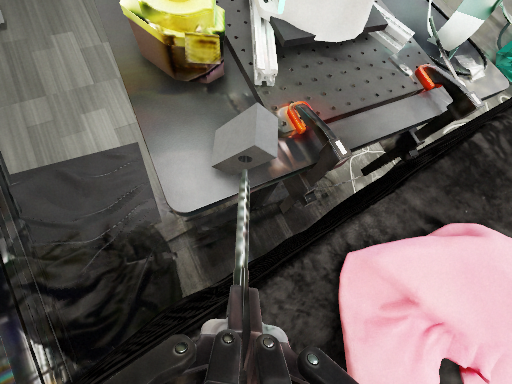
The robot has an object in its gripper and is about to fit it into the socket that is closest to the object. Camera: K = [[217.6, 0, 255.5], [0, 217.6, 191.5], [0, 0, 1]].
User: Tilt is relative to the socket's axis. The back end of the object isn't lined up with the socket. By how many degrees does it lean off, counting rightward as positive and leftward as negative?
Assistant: +2°

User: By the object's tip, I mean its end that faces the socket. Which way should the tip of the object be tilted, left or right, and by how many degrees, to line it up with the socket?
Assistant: Right, 2 degrees

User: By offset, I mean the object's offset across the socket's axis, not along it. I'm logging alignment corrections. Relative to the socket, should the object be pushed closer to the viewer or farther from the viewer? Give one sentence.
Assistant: It should be pushed closer to the viewer.

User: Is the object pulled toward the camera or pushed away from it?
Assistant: pushed

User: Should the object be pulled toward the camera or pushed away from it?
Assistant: pulled

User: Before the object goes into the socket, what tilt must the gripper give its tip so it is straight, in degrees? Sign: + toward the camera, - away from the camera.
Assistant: +15°
